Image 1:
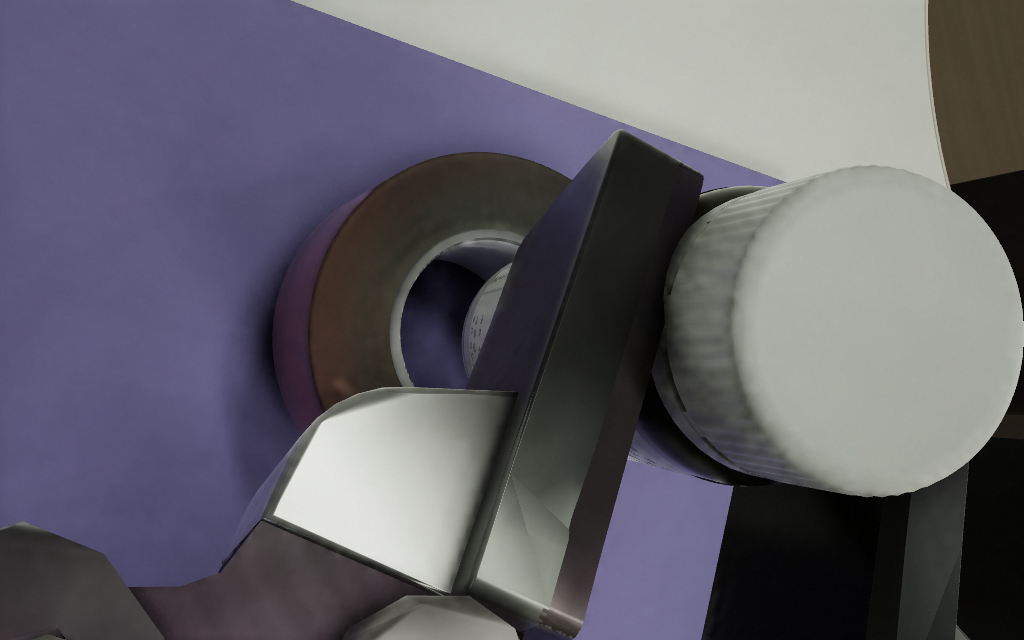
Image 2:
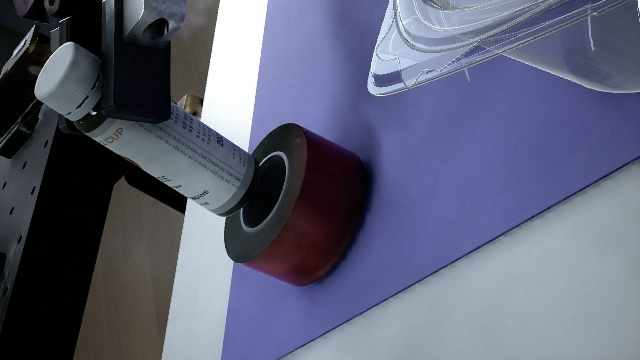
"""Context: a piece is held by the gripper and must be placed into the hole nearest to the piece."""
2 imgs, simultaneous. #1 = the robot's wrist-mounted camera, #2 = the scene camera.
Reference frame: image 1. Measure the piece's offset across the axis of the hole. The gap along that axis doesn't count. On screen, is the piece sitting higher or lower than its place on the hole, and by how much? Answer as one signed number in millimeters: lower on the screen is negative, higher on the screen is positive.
-1.8 mm
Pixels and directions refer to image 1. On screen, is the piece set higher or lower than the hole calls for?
lower
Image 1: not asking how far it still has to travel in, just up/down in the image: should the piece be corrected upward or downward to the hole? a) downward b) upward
b
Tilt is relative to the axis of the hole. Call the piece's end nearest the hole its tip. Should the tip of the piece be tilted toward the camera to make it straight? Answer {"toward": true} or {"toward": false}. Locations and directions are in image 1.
{"toward": true}
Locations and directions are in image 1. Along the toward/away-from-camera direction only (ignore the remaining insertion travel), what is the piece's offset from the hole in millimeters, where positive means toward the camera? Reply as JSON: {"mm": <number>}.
{"mm": -4.4}
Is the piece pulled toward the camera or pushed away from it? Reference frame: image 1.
pushed
